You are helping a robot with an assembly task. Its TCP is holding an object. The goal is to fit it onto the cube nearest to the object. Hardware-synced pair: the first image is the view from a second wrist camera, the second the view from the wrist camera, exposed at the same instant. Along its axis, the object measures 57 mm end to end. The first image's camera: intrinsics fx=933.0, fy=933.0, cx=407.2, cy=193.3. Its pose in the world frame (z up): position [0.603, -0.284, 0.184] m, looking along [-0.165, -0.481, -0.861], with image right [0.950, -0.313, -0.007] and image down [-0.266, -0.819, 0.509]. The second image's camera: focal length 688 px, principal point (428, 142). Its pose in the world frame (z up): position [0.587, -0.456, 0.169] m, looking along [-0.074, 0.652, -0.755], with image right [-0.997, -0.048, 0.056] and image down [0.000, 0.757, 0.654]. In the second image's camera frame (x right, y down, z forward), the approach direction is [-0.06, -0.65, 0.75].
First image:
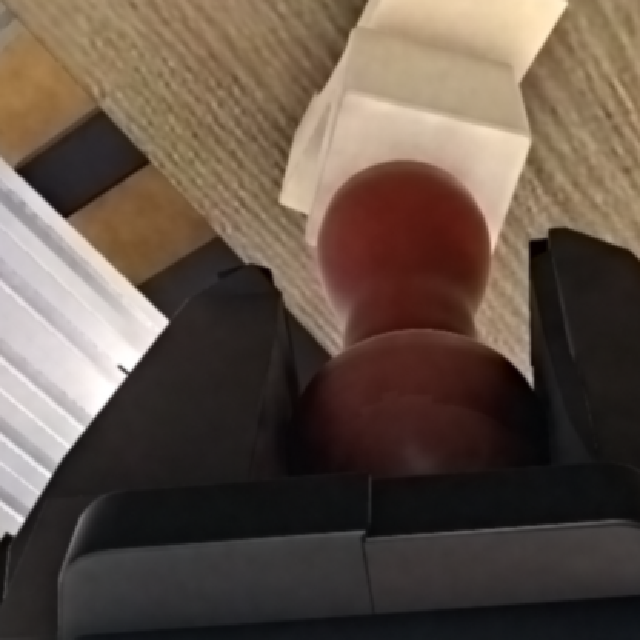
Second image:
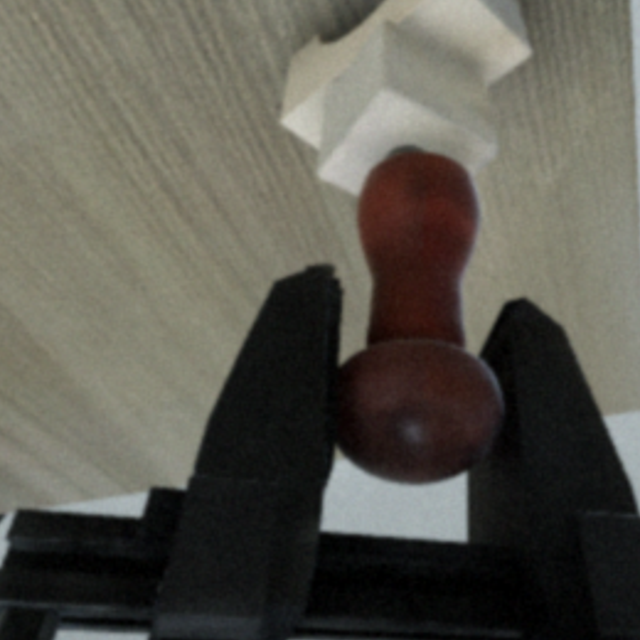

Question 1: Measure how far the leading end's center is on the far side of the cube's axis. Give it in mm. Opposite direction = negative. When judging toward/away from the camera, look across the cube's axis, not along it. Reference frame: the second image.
-0.1
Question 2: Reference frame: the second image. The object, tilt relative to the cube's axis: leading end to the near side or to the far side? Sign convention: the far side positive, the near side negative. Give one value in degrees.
-1.6
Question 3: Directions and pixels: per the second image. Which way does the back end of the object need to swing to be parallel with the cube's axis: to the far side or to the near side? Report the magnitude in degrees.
1.6° to the near side
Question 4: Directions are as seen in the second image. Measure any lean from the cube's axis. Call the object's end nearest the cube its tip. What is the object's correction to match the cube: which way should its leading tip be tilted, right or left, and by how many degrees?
Left, 3.6 degrees
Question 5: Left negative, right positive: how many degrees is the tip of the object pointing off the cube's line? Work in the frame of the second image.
3.6°
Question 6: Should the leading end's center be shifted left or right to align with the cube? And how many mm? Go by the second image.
2.4 mm left
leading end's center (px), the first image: (402, 229)
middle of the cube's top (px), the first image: (416, 195)
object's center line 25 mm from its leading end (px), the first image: (409, 328)
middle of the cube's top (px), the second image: (406, 164)
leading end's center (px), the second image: (419, 191)
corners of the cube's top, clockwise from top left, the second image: (385, 88), (503, 152), (424, 228), (311, 177)
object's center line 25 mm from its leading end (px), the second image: (417, 291)
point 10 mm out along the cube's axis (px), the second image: (408, 197)
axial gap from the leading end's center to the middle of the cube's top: 8.4 mm
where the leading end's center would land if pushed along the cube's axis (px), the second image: (417, 163)
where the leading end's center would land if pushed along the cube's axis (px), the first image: (402, 200)
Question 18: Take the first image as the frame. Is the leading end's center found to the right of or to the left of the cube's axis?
left
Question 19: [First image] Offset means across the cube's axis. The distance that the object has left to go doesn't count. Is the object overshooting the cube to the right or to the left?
left
